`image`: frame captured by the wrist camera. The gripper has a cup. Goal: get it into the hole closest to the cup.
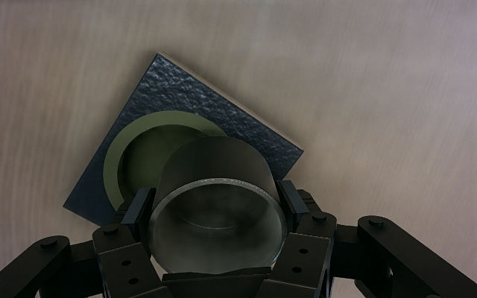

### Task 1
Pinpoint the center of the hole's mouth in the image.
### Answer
(174, 178)
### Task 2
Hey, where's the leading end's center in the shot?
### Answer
(216, 185)
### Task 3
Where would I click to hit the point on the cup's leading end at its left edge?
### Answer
(159, 180)
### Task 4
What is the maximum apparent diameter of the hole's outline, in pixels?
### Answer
113
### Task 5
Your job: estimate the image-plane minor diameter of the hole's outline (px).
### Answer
103
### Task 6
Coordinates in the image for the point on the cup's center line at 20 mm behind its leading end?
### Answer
(217, 209)
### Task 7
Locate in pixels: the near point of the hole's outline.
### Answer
(178, 124)
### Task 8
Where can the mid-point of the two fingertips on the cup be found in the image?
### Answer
(217, 205)
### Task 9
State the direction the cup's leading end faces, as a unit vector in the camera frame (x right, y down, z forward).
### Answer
[-0.07, -0.46, 0.88]
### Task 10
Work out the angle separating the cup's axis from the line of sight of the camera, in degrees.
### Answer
33
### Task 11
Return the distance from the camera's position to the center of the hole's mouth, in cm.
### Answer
19.6 cm
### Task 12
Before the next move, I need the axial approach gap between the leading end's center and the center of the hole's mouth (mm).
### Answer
11.9
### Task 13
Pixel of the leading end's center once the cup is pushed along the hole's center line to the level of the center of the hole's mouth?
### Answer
(215, 176)
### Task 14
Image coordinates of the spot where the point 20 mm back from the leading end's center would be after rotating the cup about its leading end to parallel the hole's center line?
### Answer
(217, 202)
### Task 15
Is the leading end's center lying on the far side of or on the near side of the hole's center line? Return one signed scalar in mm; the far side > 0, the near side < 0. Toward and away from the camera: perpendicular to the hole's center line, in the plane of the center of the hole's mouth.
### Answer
-3.5
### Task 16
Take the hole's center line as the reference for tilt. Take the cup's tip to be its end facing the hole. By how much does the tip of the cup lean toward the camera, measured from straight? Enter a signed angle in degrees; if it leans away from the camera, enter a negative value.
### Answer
10°
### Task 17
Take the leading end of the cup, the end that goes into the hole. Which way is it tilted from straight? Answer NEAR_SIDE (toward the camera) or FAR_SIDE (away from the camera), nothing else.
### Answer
NEAR_SIDE
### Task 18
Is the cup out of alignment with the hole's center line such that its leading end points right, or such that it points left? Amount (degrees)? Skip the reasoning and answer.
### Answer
1° left
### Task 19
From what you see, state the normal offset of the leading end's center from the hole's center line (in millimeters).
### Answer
21.7
